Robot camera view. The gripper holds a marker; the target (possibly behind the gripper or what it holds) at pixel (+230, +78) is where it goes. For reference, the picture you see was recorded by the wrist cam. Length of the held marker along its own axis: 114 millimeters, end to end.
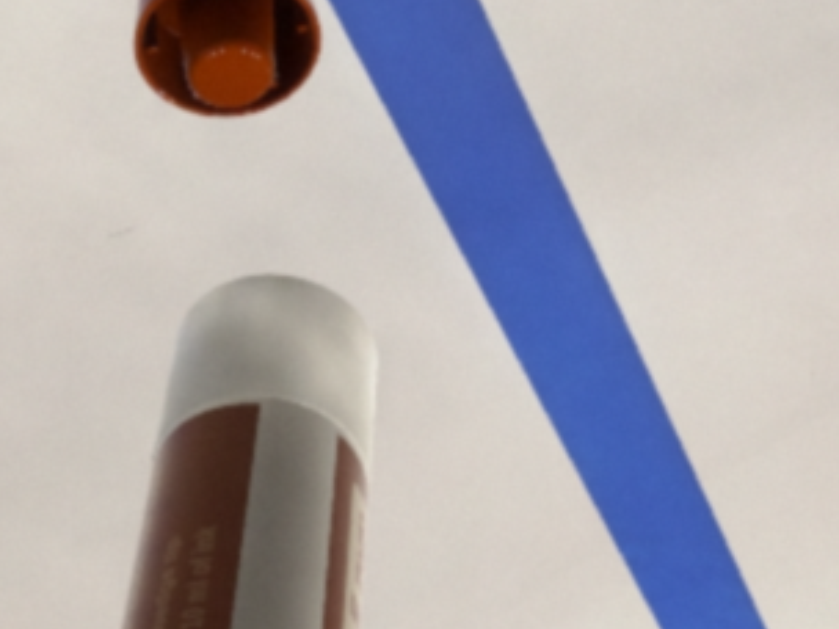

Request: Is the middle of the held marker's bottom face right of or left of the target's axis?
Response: right

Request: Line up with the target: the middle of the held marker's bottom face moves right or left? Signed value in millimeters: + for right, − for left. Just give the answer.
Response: -1.8

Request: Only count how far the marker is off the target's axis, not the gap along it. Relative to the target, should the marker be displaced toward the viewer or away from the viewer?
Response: Toward the viewer

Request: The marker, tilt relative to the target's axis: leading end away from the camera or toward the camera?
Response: away

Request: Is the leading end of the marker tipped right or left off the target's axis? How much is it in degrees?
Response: 8.0 deg right

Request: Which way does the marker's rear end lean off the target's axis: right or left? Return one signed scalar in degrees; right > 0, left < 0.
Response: -8.0
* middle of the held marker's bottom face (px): [275, 354]
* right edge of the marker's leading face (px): [377, 353]
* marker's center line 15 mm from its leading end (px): [261, 468]
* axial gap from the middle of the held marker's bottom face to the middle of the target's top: 35.6 mm
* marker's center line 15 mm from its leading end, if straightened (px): [288, 488]
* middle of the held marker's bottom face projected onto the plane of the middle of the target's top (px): [250, 95]
